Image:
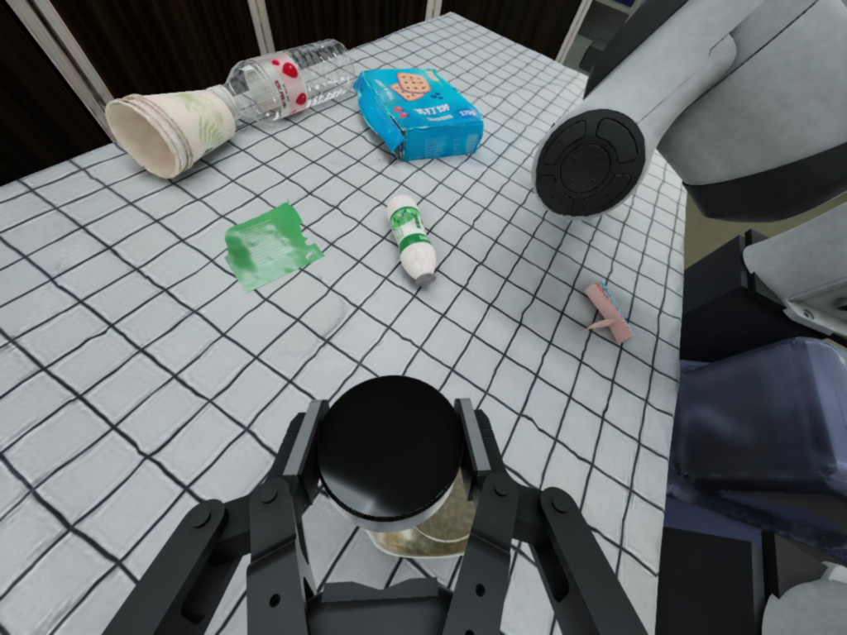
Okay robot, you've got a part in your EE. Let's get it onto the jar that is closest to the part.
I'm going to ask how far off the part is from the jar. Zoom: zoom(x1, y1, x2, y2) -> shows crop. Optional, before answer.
zoom(180, 285, 530, 635)
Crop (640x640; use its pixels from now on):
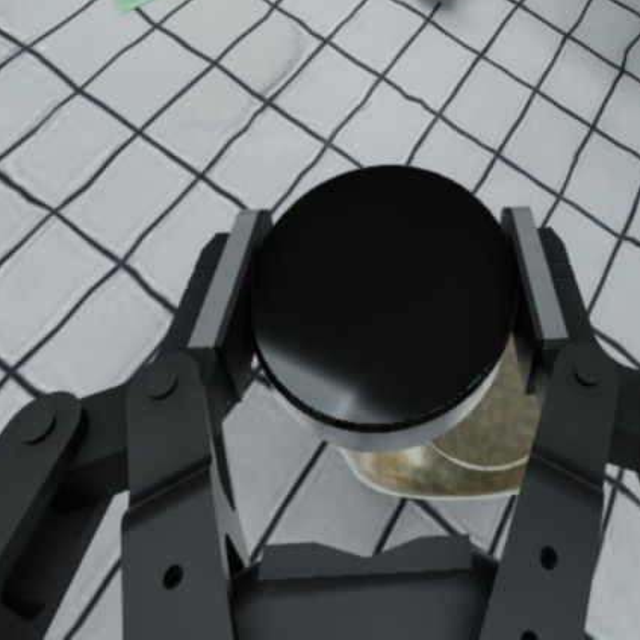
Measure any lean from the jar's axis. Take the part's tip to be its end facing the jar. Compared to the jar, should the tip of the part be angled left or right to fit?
Left.
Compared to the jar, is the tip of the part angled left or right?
Right.
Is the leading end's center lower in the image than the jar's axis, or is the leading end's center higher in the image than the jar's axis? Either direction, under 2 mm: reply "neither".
higher
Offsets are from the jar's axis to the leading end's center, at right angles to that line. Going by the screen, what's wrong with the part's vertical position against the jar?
It's high
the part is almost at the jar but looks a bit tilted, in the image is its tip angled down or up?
its tip is angled down.
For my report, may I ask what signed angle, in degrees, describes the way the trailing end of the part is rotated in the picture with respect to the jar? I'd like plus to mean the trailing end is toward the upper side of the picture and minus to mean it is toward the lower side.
+19°
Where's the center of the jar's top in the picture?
(488, 357)
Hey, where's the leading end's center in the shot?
(387, 303)
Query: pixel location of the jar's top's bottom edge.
(492, 472)
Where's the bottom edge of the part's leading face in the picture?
(377, 453)
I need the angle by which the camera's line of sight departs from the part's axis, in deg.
23 degrees
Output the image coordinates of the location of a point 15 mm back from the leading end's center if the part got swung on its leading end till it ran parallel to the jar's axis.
(392, 298)
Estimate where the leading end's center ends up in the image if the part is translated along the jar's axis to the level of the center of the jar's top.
(382, 308)
